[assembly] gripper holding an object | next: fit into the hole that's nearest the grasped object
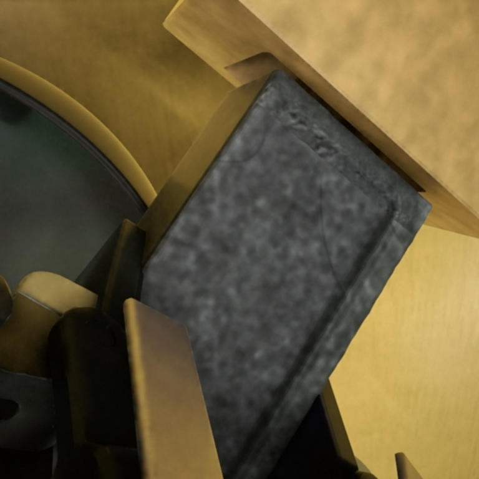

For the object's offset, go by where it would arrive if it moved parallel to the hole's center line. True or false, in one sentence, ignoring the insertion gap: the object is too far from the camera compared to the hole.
False, it is not too far from the camera.

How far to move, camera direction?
4.8 mm away from the camera.

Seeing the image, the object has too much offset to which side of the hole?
The right

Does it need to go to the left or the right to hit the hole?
left

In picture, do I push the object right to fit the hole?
No

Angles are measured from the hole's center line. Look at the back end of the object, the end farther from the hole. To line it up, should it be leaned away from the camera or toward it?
Away

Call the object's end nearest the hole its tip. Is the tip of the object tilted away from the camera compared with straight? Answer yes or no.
yes

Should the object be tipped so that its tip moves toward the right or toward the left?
Its tip should move toward the right.

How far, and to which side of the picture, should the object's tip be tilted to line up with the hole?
1.7° to the right
